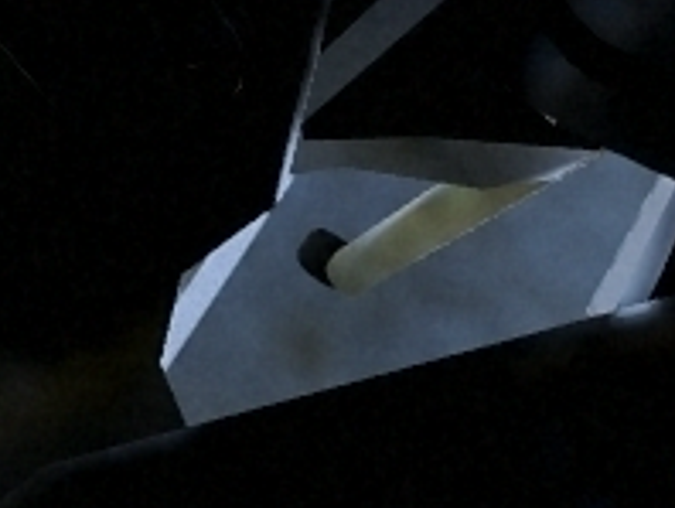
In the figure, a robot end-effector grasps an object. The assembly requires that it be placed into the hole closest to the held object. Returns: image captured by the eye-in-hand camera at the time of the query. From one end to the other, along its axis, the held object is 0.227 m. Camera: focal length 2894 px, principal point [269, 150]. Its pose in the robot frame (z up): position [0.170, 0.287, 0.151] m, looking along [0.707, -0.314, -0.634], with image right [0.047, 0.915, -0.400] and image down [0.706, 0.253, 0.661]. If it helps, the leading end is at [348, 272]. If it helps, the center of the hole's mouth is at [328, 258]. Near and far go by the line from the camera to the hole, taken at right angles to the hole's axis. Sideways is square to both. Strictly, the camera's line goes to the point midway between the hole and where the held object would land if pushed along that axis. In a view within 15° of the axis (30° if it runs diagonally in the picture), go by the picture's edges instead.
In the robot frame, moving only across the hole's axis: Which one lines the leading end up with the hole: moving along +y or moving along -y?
-y
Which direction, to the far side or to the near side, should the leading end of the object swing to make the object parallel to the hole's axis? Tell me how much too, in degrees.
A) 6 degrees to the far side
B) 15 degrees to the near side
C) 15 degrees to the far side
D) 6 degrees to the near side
D
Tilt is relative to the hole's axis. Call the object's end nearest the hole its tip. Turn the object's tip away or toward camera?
toward
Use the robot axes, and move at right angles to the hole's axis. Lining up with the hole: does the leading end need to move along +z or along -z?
-z
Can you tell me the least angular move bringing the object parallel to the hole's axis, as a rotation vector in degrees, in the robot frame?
[-3, -6, 9]
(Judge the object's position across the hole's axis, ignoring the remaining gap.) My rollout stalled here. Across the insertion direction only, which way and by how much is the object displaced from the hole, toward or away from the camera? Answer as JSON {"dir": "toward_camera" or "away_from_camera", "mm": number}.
{"dir": "toward_camera", "mm": 3.3}
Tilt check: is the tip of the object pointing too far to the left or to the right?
left
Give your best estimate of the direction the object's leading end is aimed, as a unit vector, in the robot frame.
[0.80, -0.59, -0.12]
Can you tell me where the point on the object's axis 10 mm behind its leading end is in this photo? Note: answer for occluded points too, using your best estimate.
[403, 238]
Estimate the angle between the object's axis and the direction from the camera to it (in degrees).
34
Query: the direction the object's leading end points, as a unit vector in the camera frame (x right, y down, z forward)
[-0.46, 0.33, 0.83]
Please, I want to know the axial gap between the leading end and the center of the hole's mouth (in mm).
4.5
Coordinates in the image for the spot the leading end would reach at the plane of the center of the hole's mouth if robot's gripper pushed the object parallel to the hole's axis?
[328, 295]
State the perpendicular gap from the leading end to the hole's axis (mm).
4.0
